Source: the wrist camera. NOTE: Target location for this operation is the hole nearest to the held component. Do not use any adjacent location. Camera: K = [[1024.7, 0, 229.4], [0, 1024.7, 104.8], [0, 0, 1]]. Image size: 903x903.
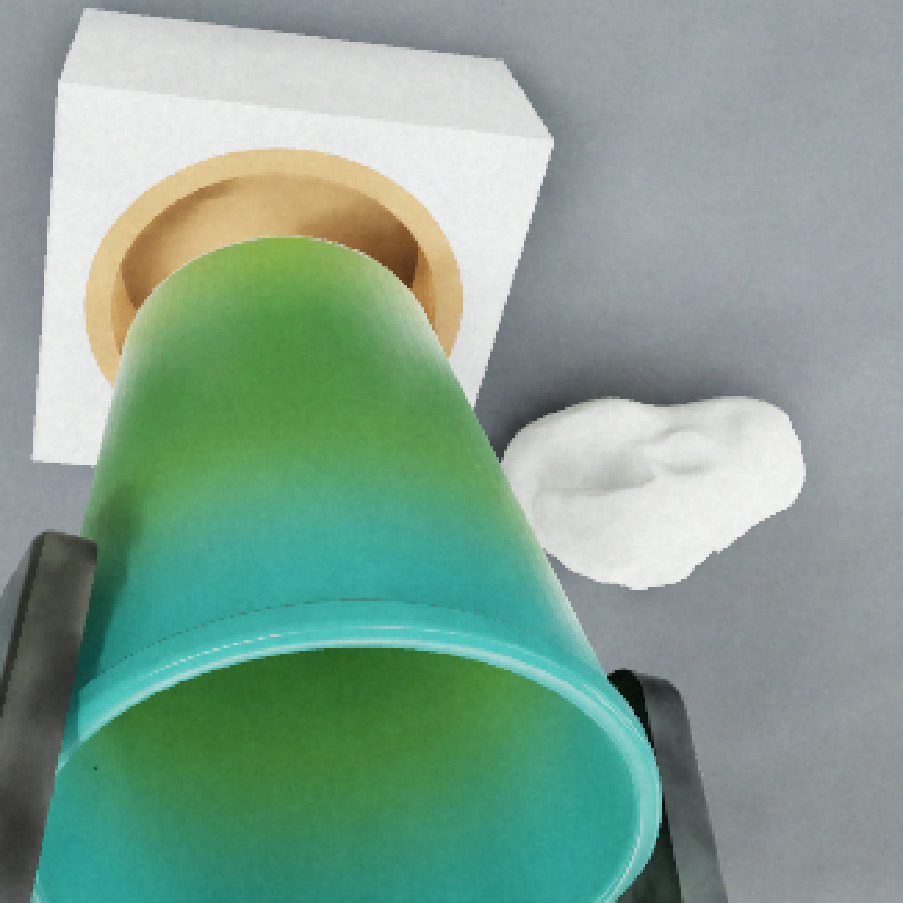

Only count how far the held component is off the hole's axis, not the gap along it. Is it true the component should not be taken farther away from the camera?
No
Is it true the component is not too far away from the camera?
Yes
